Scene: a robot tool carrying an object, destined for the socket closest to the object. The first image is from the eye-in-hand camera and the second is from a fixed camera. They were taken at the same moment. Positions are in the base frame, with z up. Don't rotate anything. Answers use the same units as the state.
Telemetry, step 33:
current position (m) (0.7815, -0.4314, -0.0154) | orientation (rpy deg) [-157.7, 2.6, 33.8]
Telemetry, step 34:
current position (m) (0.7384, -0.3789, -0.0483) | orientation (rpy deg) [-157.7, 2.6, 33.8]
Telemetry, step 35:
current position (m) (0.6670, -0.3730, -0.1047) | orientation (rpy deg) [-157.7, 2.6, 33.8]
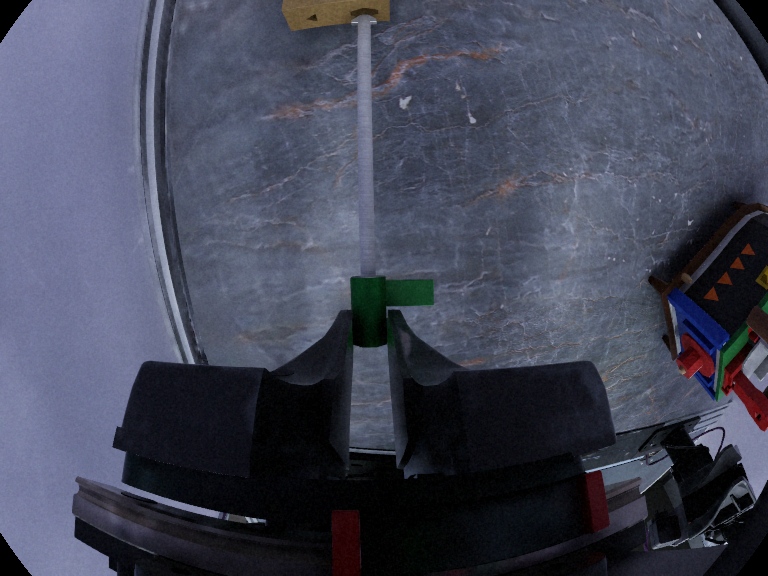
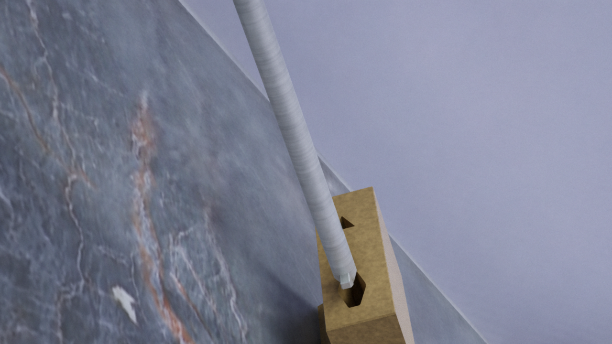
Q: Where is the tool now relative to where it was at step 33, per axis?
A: (-0.1145, 0.0584, -0.0893)
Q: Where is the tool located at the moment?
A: (0.6670, -0.3730, -0.1047)
